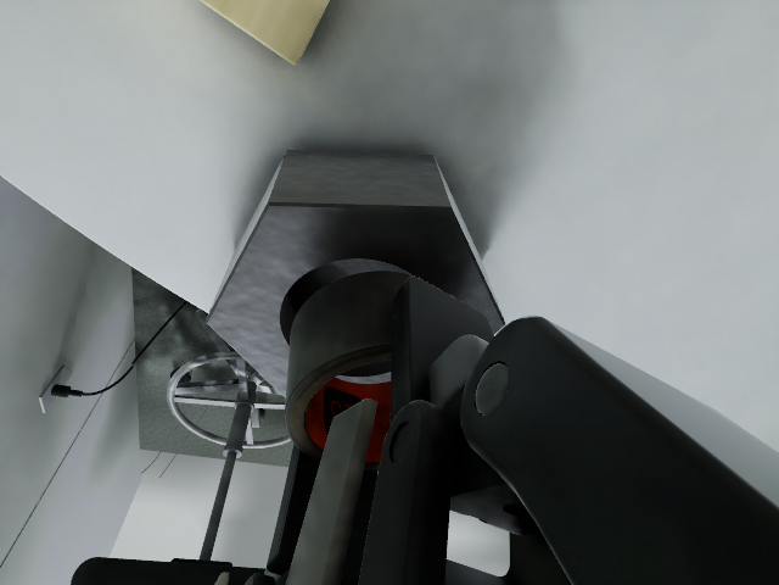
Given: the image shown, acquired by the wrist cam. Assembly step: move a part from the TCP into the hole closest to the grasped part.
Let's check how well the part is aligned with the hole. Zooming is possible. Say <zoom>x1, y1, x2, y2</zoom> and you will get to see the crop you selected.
<zoom>150, 90, 510, 450</zoom>
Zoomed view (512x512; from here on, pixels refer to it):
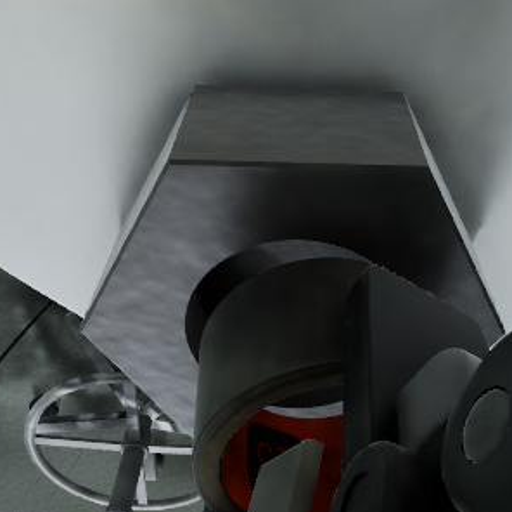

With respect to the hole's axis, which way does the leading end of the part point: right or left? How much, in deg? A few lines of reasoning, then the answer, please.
Leading end at (320, 353)
20 mm back along its center line: (332, 436)
If it were straight, that would be at (323, 436)
The difference has a component of 9.3 px right
At about 5.95 px/mm, that's 9.3 / 5.95 = 1.6 mm
Its rear end leans asin(1.6 / 20) = 5° that way, so its leading end points left
Answer: 5° left

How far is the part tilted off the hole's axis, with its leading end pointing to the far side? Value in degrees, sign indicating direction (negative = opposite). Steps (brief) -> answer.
If it were straight, the part would be seen about 44° from end-on
It's seen about 44° from end-on
Its rear end leans 44 - 44 = 0°
Answer: 0

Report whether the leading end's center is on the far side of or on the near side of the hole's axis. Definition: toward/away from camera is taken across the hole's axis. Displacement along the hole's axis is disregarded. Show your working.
Leading end at (320, 353), hole at (297, 333)
Gap along the axis ≈ 10.0 mm
Pushed straight in, it lands at (319, 319)
Its miss has a component of 13.4 px to the near side
Scale that way ≈ 3.63 px/mm
Offset = 13.4 / 3.63 = 3.7 mm
Answer: Near side
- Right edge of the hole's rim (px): (408, 331)
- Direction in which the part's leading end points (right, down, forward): [-0.13, -0.61, 0.78]
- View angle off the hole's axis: 42°
